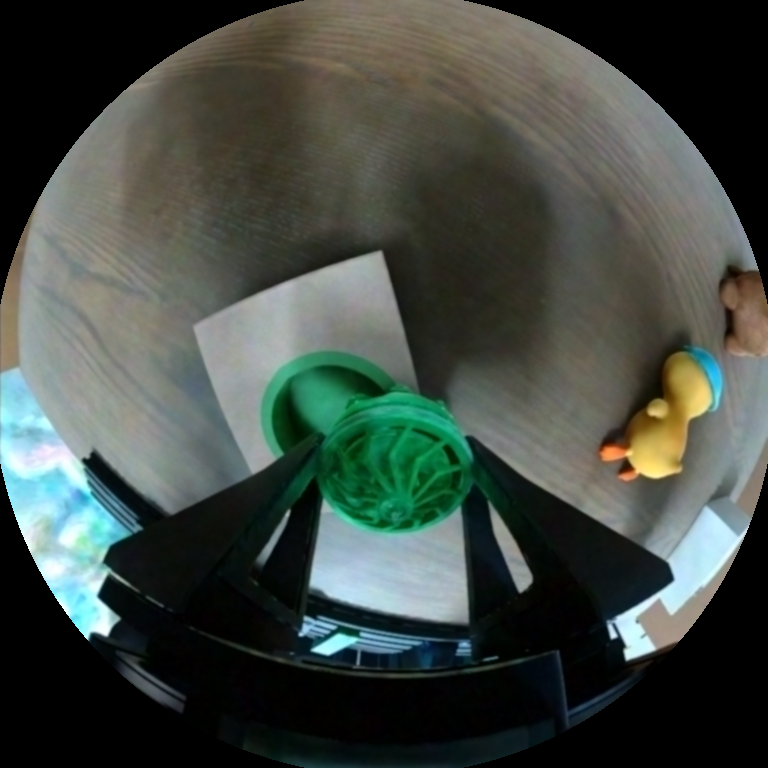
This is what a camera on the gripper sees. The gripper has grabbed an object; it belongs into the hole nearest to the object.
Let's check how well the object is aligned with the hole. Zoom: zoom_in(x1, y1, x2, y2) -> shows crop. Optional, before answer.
zoom_in(220, 210, 610, 600)
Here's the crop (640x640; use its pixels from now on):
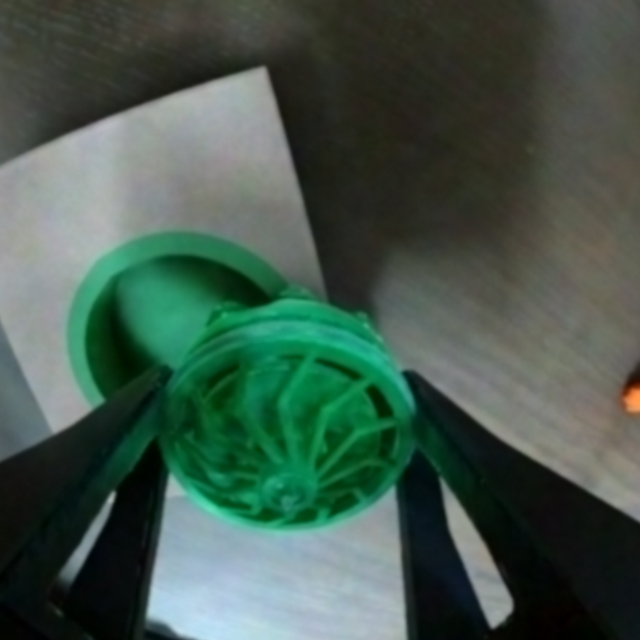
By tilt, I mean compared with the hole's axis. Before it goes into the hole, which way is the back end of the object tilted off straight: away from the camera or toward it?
The back end is tilted 3° away from the camera.
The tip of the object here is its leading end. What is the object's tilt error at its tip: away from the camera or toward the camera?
The tip is off by 3° toward the camera.
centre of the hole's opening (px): [184, 360]
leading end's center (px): [286, 385]
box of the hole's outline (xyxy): [84, 254, 294, 448]
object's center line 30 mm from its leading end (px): [286, 473]
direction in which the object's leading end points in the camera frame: [0.03, -0.33, 0.94]
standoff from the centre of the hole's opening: 2 mm
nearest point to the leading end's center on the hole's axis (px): [182, 364]
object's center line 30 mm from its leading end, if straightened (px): [286, 467]
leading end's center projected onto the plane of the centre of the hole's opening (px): [286, 381]
